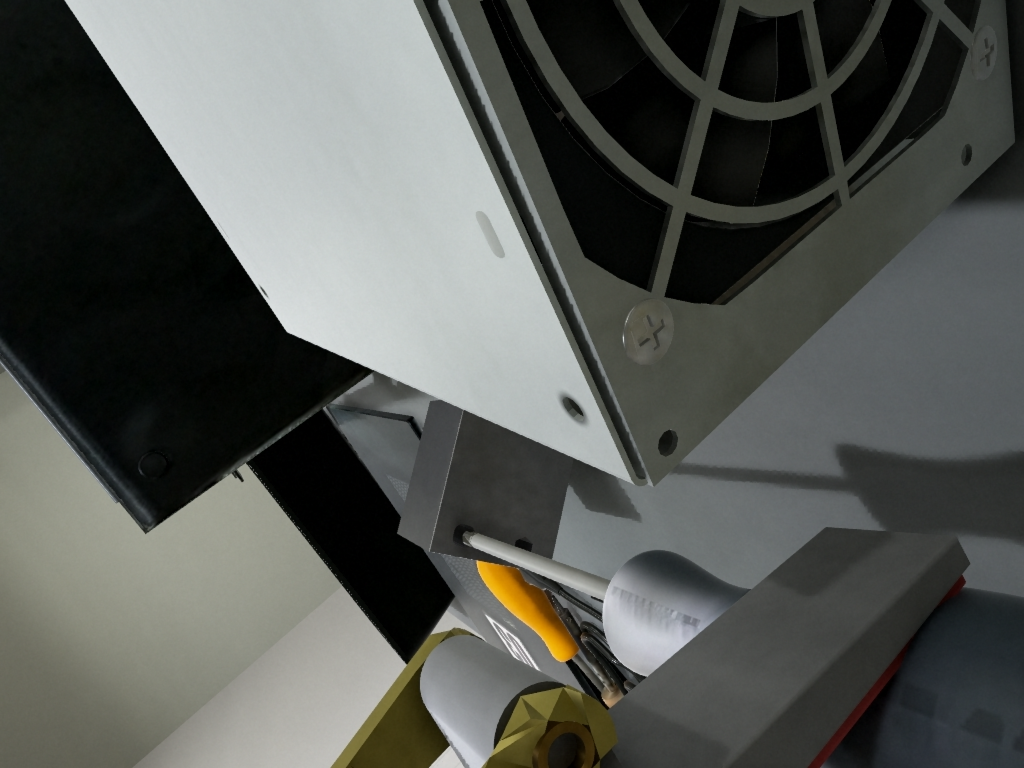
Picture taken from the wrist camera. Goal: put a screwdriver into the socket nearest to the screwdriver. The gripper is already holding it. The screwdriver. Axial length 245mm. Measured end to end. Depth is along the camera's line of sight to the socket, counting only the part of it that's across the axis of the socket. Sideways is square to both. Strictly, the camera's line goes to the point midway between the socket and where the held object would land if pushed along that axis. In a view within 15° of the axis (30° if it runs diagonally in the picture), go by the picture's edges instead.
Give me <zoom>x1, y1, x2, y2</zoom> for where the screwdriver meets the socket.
<zoom>410, 470, 510, 570</zoom>
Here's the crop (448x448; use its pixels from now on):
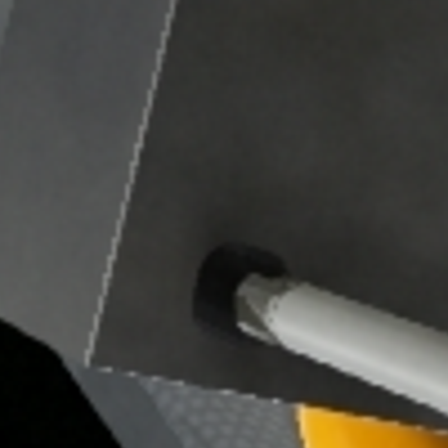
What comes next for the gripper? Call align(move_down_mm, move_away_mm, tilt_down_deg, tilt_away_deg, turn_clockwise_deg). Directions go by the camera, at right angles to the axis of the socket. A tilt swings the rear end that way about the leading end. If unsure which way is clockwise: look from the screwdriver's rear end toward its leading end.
align(0.1, 0.2, 1, -1, 0)
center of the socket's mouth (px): x=240, y=295
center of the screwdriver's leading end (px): x=244, y=295
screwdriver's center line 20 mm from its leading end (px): x=329, y=327
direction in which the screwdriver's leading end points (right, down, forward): [-0.42, 0.06, 0.91]
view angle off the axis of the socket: 22°
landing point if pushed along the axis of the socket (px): x=239, y=293
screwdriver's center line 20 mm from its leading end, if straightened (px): x=325, y=330
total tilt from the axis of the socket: 1°
